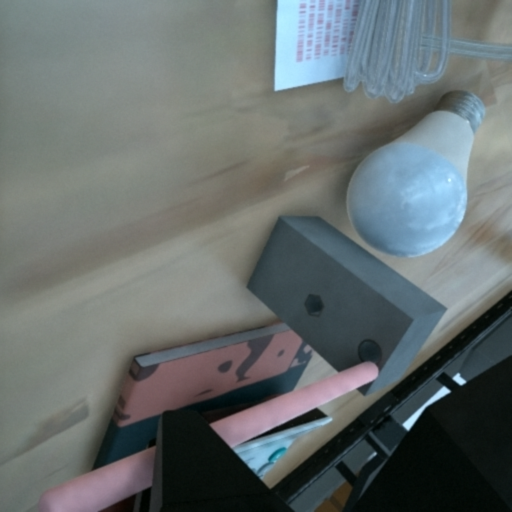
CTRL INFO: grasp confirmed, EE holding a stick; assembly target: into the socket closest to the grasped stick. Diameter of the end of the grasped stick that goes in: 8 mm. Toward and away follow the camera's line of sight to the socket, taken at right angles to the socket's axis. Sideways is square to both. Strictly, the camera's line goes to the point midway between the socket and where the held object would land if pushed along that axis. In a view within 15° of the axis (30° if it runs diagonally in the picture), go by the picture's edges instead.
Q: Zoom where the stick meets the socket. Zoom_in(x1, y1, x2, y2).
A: zoom_in(310, 320, 410, 420)
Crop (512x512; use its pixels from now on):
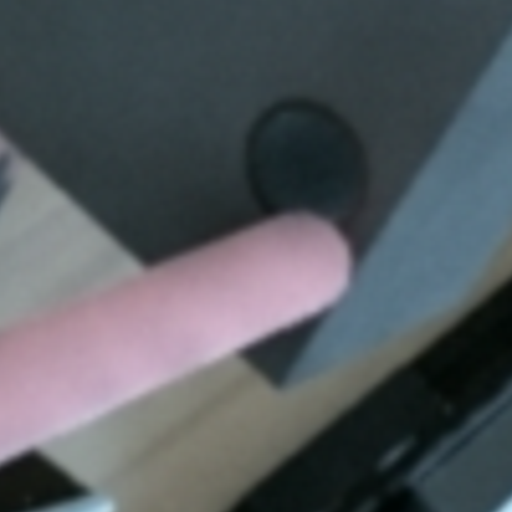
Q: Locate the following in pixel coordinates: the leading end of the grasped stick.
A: (315, 255)
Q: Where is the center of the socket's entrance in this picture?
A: (305, 168)
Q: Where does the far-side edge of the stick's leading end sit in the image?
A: (278, 270)
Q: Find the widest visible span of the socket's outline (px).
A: 119
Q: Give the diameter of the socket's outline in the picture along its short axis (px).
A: 98
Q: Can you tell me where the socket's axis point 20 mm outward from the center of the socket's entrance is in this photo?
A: (180, 216)
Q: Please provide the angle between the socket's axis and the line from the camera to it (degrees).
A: 32
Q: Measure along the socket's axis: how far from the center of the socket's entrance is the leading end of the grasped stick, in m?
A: 0.0019 m
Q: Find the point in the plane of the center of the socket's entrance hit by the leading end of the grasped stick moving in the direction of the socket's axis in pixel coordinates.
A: (326, 251)
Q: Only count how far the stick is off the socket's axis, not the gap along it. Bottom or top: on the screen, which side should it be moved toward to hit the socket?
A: top
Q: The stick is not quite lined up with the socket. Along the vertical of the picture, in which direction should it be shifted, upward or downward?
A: Upward
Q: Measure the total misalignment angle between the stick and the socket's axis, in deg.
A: 0
